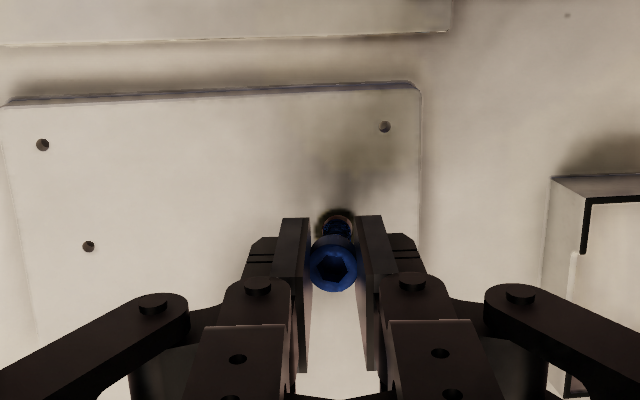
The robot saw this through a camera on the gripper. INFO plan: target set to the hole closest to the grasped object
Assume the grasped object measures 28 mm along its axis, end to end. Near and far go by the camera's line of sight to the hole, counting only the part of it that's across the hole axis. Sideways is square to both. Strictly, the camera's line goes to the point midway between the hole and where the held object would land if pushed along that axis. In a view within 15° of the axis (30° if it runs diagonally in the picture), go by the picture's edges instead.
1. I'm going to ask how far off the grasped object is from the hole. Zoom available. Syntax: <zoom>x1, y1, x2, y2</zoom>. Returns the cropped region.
<zoom>300, 190, 400, 290</zoom>
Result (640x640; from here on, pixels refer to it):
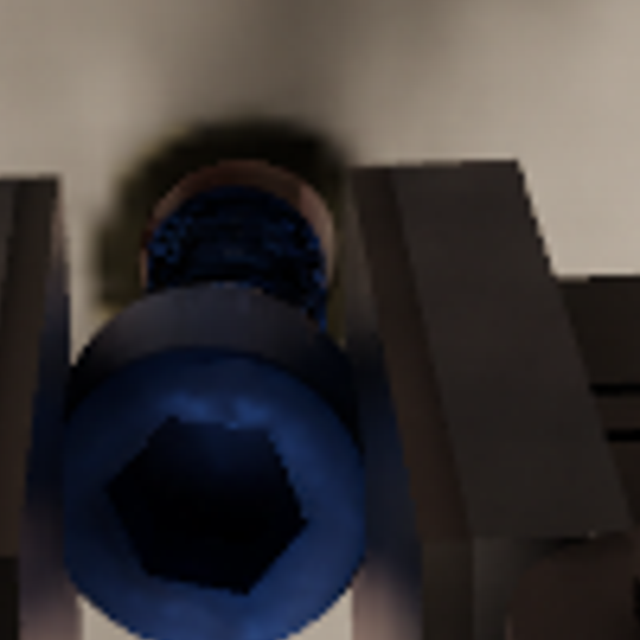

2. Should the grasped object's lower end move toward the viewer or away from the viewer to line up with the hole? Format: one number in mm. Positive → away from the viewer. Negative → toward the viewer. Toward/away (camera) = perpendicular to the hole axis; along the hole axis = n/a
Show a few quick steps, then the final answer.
Leading end at (236,266), hole at (240,259)
Gap along the axis ≈ 1.0 mm
Pushed straight in, it lands at (233,257)
Its miss has a component of 4.1 px toward the viewer
Scale that way ≈ 20.64 px/mm
Offset = 4.1 / 20.64 = 0.2 mm
=> 0.2

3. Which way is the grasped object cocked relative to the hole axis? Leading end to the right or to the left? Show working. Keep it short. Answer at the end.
Leading end at (236,266)
20 mm back along its center line: (217,426)
If it were straight, that would be at (310,445)
The difference has a component of 78.6 px to the left
At about 25.17 px/mm, that's 78.6 / 25.17 = 3.1 mm
Its tail end leans asin(3.1 / 20) = 9° that way, so its leading end points to the right
=> right

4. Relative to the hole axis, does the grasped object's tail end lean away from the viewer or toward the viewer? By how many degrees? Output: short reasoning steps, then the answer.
Leading end at (236,266)
20 mm back along its center line: (217,426)
If it were straight, that would be at (310,445)
The difference has a component of 49.2 px toward the viewer
At about 22.92 px/mm, that's 49.2 / 22.92 = 2.1 mm
Its tail end leans asin(2.1 / 20) = 6° that way, so its leading end points away from the viewer
=> 6 deg toward

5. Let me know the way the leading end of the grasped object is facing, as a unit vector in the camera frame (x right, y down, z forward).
[0.06, -0.27, 0.96]
